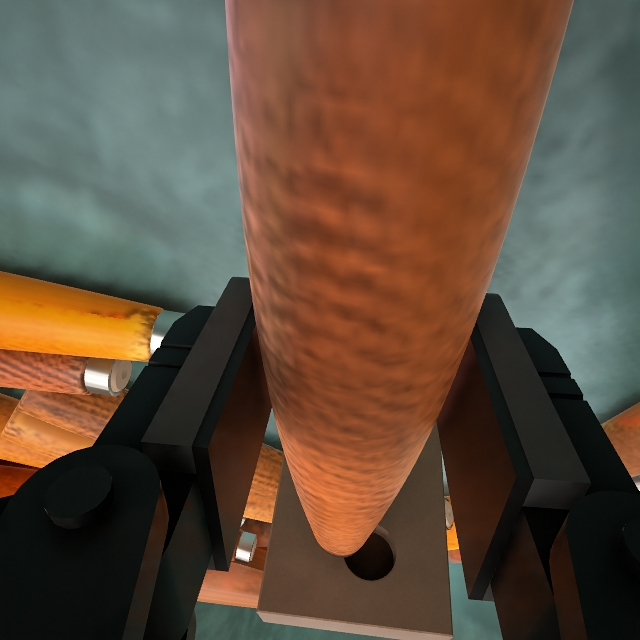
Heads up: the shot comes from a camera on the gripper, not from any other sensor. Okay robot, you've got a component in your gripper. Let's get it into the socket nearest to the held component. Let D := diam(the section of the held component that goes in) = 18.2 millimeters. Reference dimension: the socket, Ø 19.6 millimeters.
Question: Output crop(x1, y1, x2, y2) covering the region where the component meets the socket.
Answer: crop(260, 420, 460, 620)
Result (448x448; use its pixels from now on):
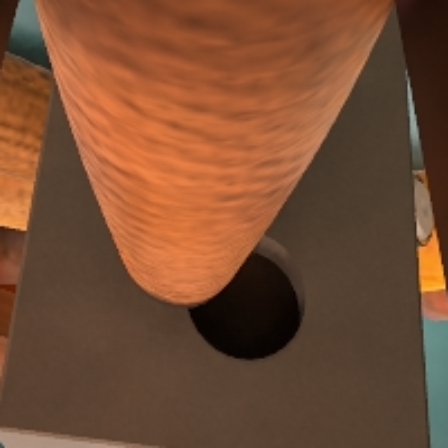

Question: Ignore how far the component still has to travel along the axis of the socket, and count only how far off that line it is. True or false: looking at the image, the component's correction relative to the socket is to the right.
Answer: True

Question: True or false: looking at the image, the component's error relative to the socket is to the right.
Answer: False

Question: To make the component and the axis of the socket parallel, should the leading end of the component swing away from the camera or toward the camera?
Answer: toward

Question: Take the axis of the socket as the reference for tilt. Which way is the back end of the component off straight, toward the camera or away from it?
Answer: Toward the camera, by 3.9°.

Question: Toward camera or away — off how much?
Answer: 3.7 mm away from the camera.

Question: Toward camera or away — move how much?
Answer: 3.7 mm toward the camera.

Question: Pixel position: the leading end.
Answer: (179, 251)

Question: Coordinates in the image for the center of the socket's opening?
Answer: (245, 292)

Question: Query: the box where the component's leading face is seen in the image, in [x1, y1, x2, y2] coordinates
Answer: [127, 197, 231, 309]

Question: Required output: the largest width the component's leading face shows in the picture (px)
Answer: 112

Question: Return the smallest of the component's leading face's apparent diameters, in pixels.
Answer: 103

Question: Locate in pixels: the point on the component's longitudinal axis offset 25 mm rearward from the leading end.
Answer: (183, 212)

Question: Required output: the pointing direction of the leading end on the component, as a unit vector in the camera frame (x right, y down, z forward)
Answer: [0.01, 0.60, 0.80]

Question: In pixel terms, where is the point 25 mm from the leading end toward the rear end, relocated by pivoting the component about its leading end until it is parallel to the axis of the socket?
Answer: (180, 199)

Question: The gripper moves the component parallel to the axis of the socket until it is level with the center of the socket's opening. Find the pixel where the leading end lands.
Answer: (179, 258)

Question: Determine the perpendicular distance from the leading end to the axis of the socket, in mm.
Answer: 11.9
